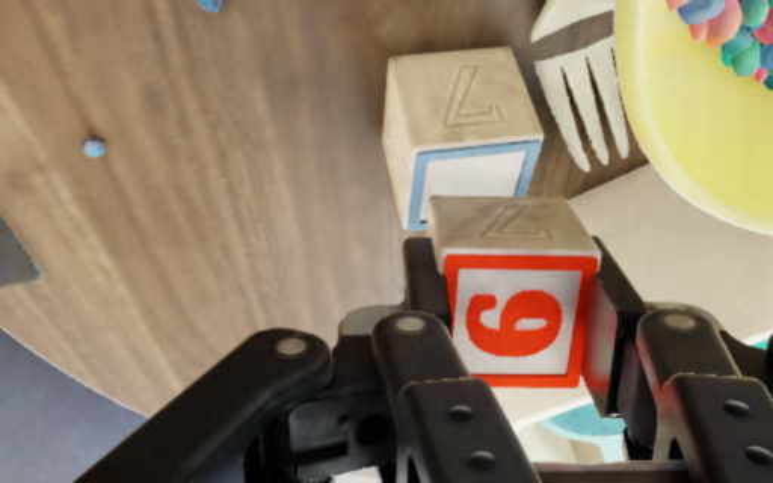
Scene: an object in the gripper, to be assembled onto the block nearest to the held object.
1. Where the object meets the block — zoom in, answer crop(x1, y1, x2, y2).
crop(320, 70, 690, 440)
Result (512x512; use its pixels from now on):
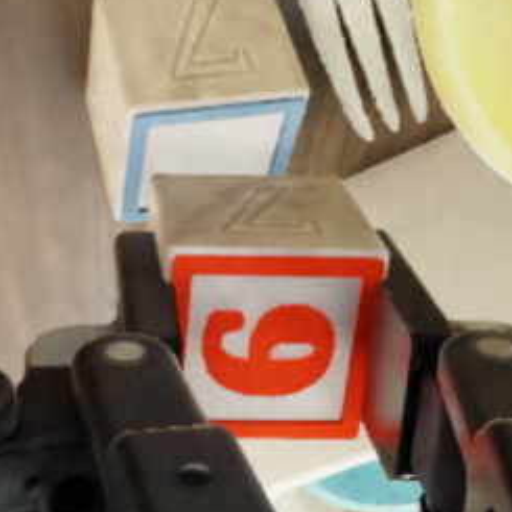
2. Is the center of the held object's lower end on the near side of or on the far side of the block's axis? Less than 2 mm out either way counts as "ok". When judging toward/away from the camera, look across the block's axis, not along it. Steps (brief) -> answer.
Leading end at (237, 260), block at (209, 165)
Gap along the axis ≈ 16.1 mm
Pushed straight on, it lands at (212, 182)
Its miss has a component of 17.2 px to the far side
Scale that way ≈ 3.38 px/mm
Offset = 17.2 / 3.38 = 5.1 mm
Answer: far side
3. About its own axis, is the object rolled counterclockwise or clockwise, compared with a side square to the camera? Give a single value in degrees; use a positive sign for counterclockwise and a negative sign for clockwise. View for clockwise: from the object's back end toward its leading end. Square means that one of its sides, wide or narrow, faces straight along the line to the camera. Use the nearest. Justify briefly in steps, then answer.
Across its leading end, its midline runs from (143, 258) to (330, 261)
Square to the camera, that would run from (149, 290) to (327, 228)
So it's rolled about 22° clockwise
Answer: -22
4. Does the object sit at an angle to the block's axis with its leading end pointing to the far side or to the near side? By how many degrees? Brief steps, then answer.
If it were straight, the object would be seen about 60° from end-on
It's seen about 26° from end-on
Its back end leans 60 - 26 = 34° to the near side, so its leading end points to the far side
Answer: 34° to the far side
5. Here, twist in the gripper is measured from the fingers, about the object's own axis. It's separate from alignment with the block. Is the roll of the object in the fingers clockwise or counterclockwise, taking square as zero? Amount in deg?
2° clockwise
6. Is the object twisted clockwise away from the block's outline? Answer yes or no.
Yes
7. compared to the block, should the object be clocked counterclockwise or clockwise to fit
counterclockwise
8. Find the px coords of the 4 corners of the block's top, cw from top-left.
(133, 118), (309, 98), (274, 205), (119, 225)
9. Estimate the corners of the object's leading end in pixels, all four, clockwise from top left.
(148, 171), (341, 174), (320, 342), (139, 340)
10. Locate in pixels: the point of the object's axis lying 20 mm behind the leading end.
(257, 317)
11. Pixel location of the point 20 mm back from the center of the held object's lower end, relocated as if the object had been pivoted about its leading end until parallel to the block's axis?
(271, 368)
